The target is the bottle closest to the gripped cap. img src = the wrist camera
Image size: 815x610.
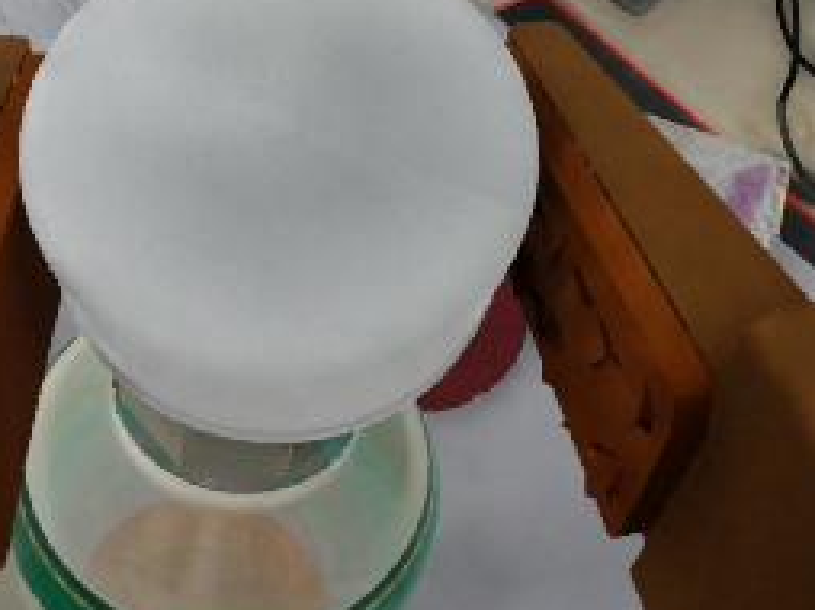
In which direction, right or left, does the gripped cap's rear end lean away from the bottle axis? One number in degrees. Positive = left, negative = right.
4
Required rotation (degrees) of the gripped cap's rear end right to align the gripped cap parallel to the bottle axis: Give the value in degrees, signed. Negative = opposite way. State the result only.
4
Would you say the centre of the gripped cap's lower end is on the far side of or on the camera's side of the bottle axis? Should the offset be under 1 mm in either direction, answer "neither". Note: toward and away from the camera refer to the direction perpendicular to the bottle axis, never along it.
camera's side
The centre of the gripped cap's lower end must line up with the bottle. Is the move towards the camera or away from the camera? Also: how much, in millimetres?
away, 4.3 mm
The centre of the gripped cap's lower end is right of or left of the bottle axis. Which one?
right
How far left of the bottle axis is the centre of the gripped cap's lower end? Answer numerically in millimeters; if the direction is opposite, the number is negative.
-1.0
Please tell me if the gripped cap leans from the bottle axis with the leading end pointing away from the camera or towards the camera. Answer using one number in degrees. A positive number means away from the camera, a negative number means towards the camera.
12
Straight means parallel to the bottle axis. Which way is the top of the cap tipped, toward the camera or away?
toward
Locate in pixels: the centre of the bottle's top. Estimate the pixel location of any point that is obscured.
(245, 340)
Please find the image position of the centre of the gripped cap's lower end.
(277, 230)
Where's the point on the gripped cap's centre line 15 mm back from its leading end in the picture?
(279, 125)
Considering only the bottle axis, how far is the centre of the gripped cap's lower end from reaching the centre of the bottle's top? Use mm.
26.4 mm
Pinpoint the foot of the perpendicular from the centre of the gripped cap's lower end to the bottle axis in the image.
(272, 180)
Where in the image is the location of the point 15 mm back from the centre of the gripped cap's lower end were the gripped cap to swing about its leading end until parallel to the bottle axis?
(305, 85)
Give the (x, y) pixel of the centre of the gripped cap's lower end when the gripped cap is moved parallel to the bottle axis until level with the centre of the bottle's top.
(248, 380)
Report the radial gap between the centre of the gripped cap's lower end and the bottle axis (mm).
4.4 mm
